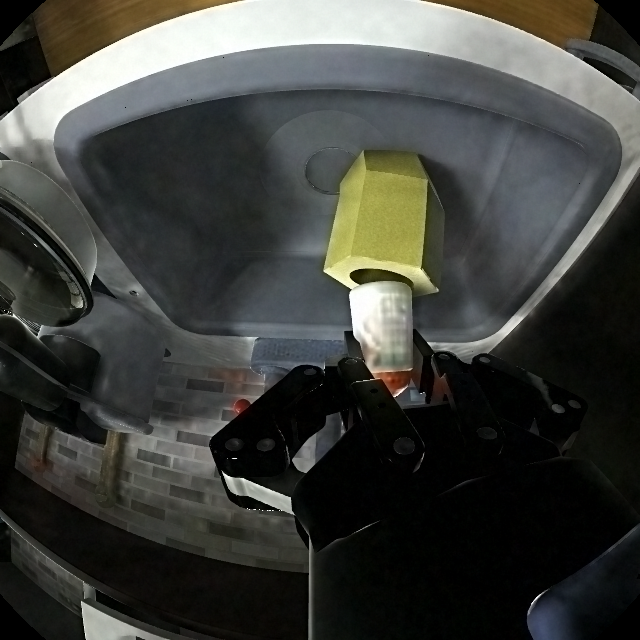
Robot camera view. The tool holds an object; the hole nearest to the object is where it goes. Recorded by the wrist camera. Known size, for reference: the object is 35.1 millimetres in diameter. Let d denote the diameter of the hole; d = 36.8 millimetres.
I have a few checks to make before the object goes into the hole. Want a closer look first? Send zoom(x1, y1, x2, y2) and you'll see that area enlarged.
zoom(300, 240, 470, 410)
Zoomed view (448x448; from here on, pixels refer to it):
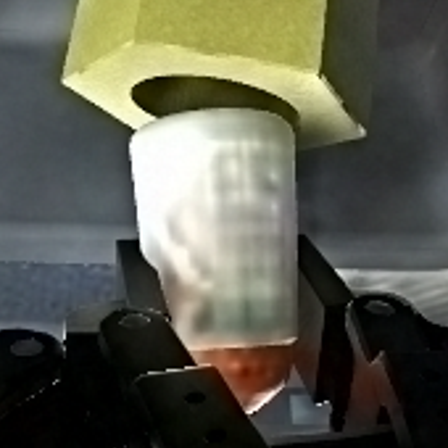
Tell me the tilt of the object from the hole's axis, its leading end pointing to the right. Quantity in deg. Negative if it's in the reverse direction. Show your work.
Leading end at (210, 129)
50 mm back along its center line: (225, 366)
If it were straight, that would be at (168, 362)
The difference has a component of 56.9 px to the right
At about 4.86 px/mm, that's 56.9 / 4.86 = 11.7 mm
Its rear end leans asin(11.7 / 50) = 14° that way, so its leading end points to the left
Answer: -14
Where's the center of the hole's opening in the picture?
(215, 108)
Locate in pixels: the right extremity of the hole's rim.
(299, 123)
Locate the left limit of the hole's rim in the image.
(130, 95)
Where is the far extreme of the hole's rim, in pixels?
(211, 133)
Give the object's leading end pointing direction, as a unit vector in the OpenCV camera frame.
[-0.03, -0.98, 0.17]
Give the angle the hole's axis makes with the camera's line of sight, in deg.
71°
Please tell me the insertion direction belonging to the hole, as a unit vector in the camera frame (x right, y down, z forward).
[0.20, -0.97, 0.16]
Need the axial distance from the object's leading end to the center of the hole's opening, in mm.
3.8 mm
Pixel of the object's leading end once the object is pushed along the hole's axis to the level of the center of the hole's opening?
(213, 112)
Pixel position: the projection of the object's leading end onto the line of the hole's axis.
(212, 125)
